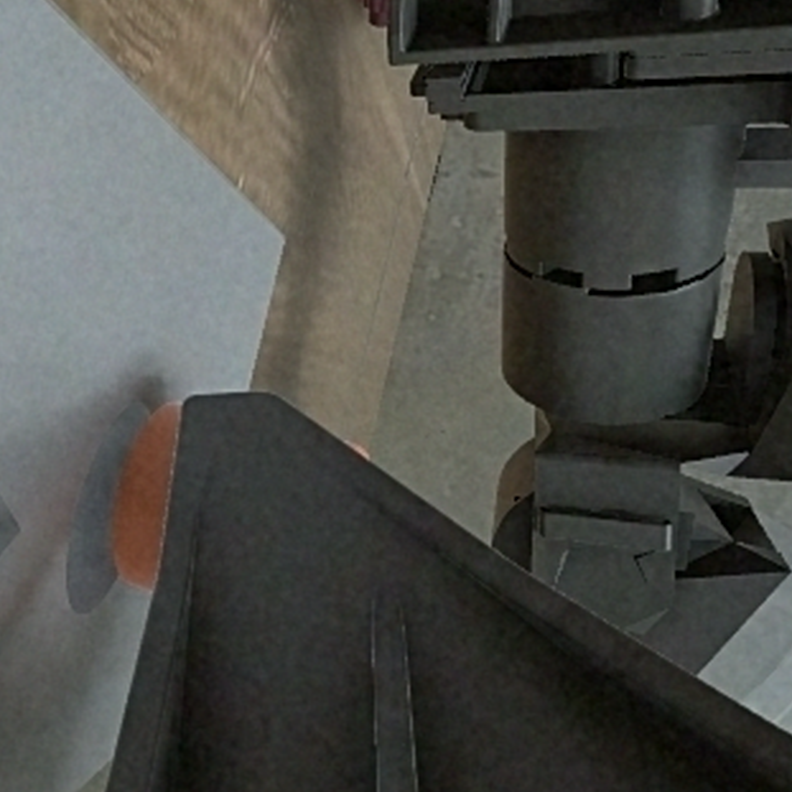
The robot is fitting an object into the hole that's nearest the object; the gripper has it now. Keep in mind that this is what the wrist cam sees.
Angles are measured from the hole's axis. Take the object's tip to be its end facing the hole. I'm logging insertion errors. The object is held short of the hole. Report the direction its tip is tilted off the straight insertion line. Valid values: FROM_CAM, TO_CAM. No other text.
FROM_CAM
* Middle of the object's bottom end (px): [157, 492]
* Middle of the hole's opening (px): [113, 507]
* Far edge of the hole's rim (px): [141, 515]
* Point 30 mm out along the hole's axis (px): [329, 578]
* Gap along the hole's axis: 4.5 mm
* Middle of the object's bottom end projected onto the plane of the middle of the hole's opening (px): [128, 483]
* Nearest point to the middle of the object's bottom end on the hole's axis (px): [143, 517]
